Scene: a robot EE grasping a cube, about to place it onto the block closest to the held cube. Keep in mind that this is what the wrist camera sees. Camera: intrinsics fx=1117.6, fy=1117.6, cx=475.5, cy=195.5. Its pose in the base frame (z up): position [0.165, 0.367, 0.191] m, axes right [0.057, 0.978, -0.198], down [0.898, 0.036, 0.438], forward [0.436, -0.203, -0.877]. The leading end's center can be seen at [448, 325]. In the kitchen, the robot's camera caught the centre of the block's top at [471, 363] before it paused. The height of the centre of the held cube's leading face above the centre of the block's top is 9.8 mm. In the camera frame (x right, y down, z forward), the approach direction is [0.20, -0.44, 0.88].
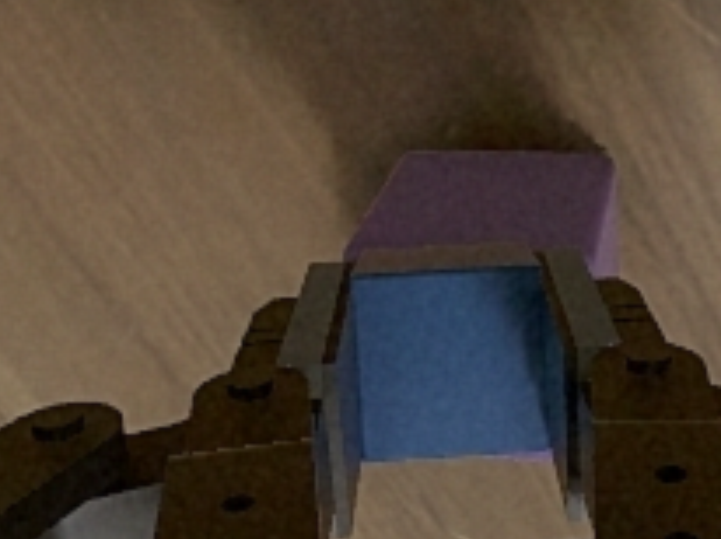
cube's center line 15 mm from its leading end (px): [450, 348]
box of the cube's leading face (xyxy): [361, 239, 534, 410]
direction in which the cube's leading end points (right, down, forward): [-0.04, -0.09, 1.00]
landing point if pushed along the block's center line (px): [462, 292]
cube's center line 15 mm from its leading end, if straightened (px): [425, 383]
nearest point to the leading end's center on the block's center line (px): [458, 398]

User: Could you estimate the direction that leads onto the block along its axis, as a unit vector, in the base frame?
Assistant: [0.00, 0.00, -1.00]

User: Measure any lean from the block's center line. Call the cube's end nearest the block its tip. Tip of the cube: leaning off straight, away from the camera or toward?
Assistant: Away

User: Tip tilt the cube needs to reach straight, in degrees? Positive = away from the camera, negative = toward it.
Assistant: -25°

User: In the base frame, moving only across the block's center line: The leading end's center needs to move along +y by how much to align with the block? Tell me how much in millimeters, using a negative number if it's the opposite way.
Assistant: 0.7

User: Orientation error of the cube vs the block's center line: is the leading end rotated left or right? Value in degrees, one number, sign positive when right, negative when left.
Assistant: -6

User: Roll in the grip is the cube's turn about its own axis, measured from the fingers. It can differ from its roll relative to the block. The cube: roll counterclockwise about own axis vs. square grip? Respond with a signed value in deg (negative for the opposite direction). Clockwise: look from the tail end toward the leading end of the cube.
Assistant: 0

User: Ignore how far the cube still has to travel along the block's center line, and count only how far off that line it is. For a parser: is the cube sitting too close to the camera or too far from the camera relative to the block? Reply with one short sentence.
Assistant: It is too close to the camera.

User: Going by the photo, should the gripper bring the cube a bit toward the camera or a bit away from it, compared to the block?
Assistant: A bit away from the camera, 12.3 mm.

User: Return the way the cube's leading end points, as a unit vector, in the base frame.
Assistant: [0.35, -0.24, -0.90]

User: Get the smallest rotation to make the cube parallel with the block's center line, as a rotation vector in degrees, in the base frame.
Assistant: [14, 21, 0]
